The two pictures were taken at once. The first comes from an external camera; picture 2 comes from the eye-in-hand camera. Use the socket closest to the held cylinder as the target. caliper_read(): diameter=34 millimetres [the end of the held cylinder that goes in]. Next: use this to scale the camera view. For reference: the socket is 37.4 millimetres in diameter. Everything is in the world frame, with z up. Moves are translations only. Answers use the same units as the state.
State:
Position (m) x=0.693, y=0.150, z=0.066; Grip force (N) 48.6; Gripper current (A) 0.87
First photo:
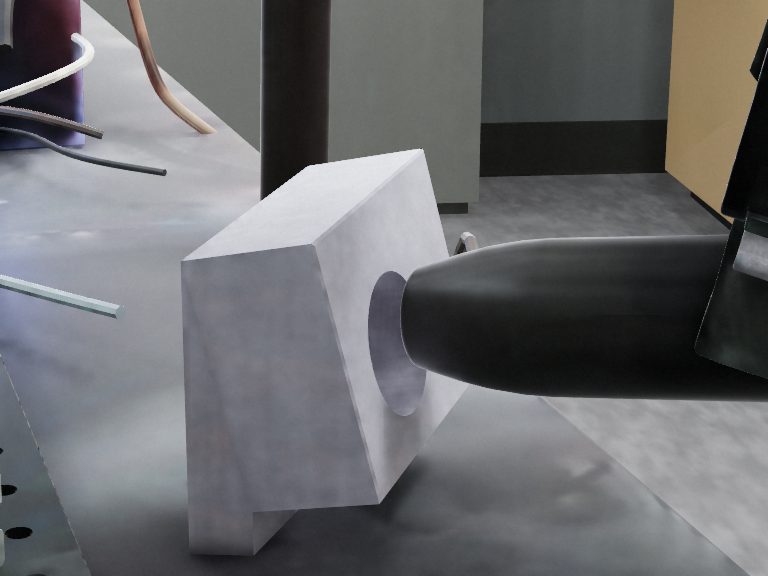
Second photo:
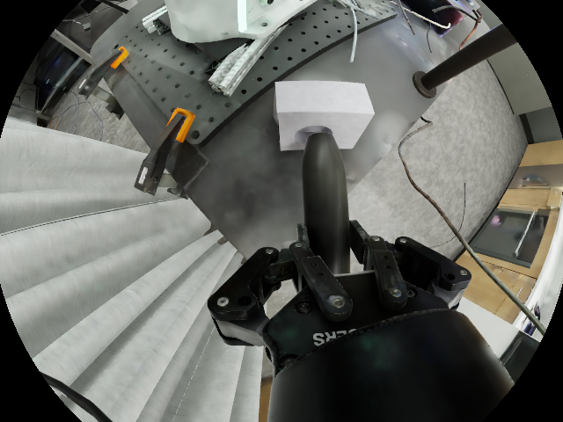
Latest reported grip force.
48.6 N
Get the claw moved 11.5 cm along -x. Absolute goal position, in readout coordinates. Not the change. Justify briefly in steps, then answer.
Now at x=0.693, y=0.150, z=0.066
Move by x=-0.115, y=0.000, z=0.000
x: 0.693 - 0.115 = 0.578
y: 0.150 + 0.000 = 0.150
z: 0.066 + 0.000 = 0.066
So: x=0.578, y=0.150, z=0.066
